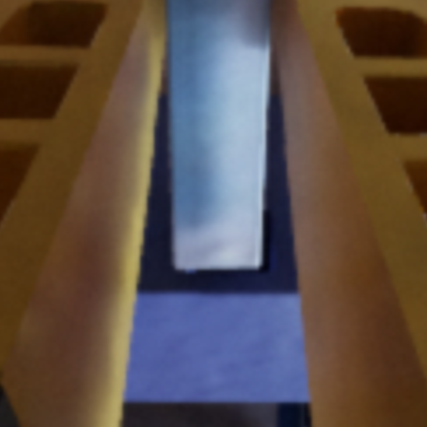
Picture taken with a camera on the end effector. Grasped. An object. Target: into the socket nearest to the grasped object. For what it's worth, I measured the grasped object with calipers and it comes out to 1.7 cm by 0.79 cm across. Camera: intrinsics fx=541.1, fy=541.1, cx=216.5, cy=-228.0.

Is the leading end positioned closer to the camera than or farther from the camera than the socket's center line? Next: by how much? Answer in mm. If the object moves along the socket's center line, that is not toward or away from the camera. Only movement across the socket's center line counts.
7.9 mm closer
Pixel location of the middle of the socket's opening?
(226, 239)
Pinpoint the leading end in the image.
(216, 247)
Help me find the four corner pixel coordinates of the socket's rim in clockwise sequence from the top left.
(181, 210), (271, 211), (276, 271), (177, 271)
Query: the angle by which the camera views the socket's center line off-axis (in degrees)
30.9
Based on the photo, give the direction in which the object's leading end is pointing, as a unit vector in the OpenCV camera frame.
[0.00, 0.95, 0.31]
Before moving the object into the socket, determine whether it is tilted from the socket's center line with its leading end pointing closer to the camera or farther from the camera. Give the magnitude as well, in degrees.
0.4 degrees closer
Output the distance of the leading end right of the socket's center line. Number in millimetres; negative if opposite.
-2.1
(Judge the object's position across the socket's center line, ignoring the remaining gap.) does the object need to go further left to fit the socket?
no
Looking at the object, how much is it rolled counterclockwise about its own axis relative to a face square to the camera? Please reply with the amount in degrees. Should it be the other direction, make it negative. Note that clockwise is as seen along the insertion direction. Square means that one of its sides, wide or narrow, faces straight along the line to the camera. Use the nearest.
1.4
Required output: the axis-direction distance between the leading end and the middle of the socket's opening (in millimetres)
11.0
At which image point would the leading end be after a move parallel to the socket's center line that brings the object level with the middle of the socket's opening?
(216, 283)
